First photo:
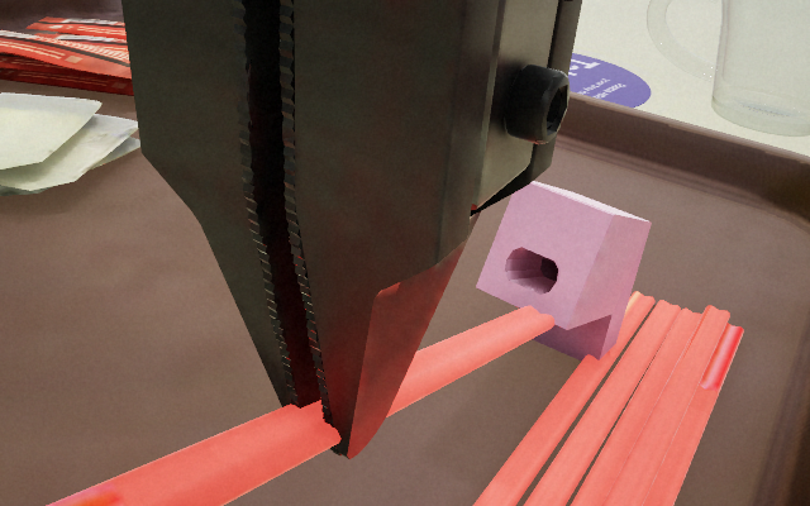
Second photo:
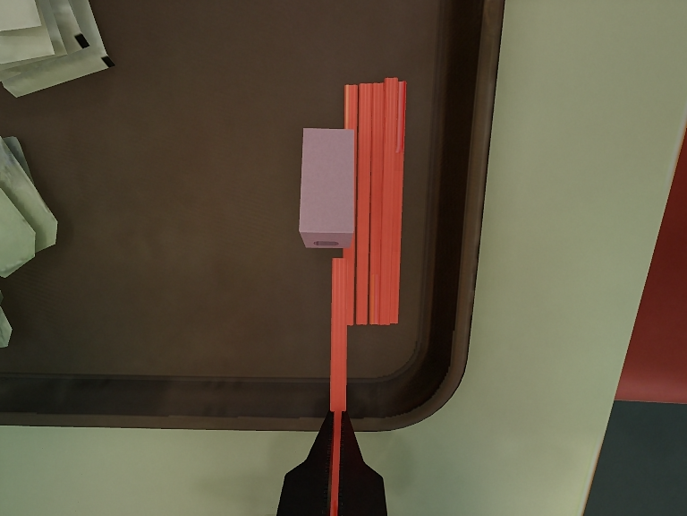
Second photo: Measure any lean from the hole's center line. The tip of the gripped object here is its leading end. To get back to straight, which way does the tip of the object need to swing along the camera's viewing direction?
Away from the camera
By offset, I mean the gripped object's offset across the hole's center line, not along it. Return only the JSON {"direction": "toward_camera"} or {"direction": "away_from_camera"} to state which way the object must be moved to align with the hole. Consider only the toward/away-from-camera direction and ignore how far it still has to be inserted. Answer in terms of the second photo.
{"direction": "toward_camera"}
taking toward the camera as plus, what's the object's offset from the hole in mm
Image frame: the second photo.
-7 mm
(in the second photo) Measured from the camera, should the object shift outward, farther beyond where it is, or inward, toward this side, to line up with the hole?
Inward
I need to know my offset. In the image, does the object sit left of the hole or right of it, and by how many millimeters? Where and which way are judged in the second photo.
Right of it, 6 mm
